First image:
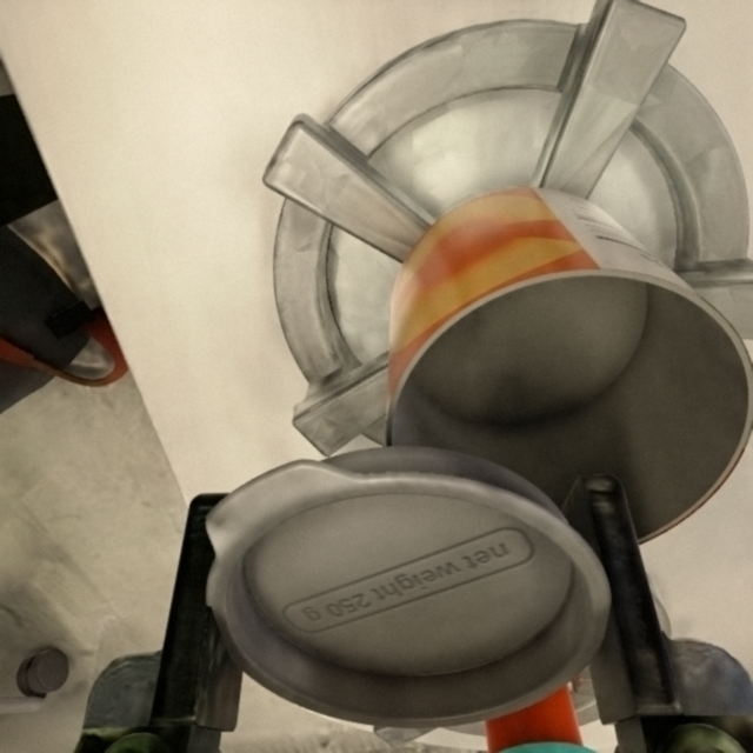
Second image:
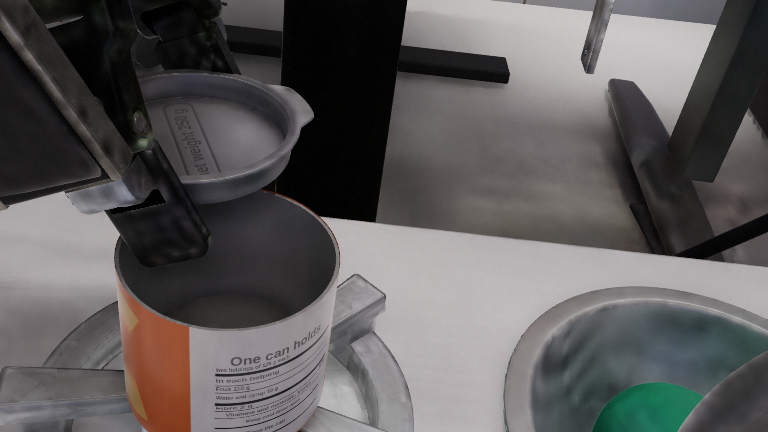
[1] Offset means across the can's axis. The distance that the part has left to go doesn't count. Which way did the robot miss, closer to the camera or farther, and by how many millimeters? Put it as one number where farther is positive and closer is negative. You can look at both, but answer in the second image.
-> +33.2 mm

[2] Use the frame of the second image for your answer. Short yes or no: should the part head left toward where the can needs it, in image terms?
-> No

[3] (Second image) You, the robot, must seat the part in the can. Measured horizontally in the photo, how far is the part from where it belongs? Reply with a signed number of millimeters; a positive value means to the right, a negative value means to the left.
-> -11.2 mm

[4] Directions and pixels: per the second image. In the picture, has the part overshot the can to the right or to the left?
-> It has overshot to the left.

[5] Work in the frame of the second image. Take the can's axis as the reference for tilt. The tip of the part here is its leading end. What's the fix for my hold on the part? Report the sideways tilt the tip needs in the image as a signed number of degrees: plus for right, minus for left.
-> -2°

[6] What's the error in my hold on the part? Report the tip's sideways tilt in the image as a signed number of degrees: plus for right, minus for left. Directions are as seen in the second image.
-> 2°

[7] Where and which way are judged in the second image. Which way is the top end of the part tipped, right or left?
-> It's tipped left.
